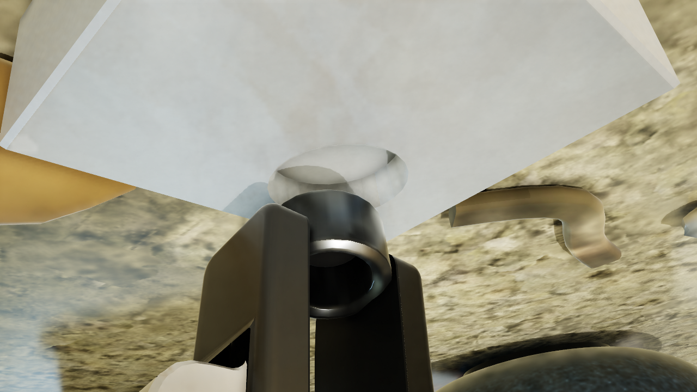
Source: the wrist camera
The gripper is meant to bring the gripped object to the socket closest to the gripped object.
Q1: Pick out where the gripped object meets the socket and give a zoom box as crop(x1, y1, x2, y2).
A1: crop(200, 100, 480, 380)
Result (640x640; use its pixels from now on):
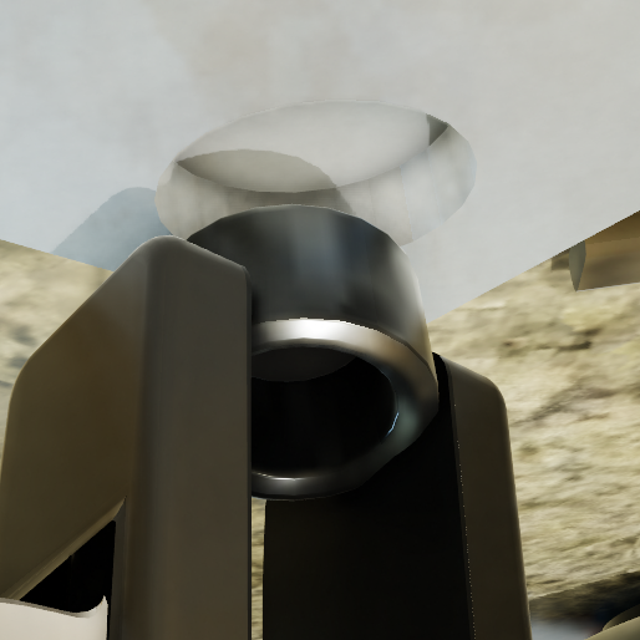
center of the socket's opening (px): [318, 191]
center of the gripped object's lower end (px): [286, 298]
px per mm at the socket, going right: 13.6
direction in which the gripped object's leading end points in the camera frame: [-0.10, -0.68, 0.73]
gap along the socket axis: 5 mm
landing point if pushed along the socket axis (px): [278, 235]
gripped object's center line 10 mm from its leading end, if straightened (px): [302, 422]
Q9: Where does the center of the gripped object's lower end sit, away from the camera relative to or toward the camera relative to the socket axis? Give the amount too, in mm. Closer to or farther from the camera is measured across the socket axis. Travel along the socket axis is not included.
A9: away, 6 mm
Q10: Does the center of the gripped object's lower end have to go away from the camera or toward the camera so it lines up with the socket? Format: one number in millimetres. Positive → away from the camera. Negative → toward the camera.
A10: -6
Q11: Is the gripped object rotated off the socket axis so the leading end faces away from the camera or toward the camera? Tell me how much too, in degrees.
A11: away, 18°
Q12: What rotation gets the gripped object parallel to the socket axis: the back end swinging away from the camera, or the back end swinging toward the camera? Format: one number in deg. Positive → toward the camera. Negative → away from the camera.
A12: -18
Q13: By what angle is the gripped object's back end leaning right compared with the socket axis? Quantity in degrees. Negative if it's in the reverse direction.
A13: -1
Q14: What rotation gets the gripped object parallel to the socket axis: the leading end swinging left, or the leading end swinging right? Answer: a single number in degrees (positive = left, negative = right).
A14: 1
